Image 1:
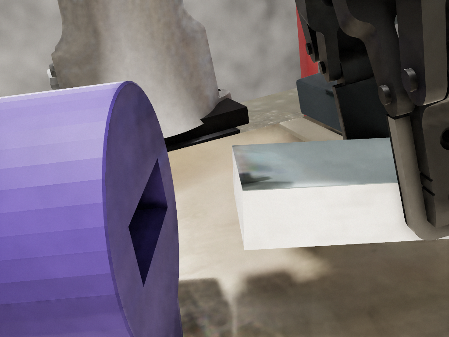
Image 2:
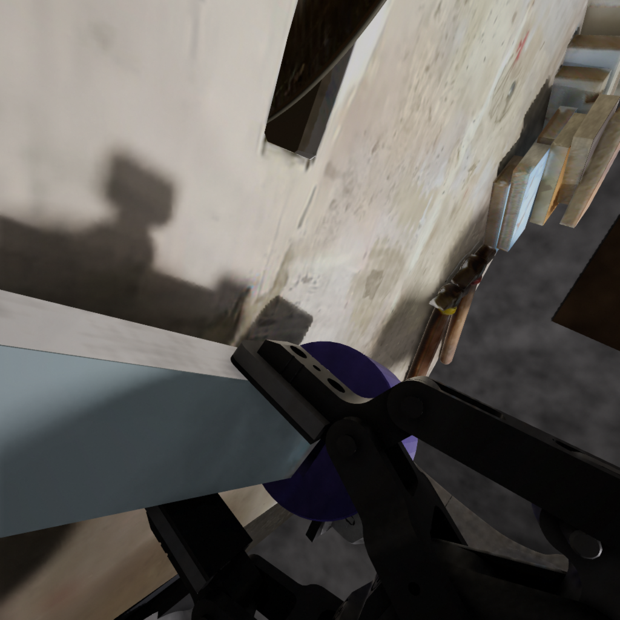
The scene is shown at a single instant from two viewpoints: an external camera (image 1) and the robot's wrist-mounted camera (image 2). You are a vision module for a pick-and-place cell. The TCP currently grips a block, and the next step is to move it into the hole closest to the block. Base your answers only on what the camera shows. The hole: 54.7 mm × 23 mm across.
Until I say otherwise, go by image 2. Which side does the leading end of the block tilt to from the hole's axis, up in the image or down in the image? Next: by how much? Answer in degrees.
up, 0.5 degrees
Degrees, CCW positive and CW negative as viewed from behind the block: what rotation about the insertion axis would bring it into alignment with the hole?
6.3°
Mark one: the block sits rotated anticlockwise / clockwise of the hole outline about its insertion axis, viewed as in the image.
clockwise
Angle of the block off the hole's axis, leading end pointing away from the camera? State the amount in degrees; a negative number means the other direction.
-7.7
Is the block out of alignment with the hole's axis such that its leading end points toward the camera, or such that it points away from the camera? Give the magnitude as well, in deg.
toward, 7.7 degrees
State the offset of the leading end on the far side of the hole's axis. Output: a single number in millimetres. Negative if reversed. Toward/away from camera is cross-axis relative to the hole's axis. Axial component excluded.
-13
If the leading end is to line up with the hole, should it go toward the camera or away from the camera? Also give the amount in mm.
away, 13 mm
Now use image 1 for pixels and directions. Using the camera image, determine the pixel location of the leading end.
(237, 191)
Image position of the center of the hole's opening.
(151, 215)
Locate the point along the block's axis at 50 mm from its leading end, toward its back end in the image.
(383, 183)
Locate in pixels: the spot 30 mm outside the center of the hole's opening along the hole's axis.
(232, 206)
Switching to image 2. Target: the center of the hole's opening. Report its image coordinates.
(315, 423)
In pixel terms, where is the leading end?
(309, 422)
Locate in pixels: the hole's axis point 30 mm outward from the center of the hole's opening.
(289, 423)
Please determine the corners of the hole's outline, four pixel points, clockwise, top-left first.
(326, 373), (356, 396), (303, 477), (276, 449)
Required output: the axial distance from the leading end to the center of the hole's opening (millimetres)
33 mm
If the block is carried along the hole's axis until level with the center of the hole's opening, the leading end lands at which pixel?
(336, 423)
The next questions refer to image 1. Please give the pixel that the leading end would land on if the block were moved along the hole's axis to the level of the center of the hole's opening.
(141, 201)
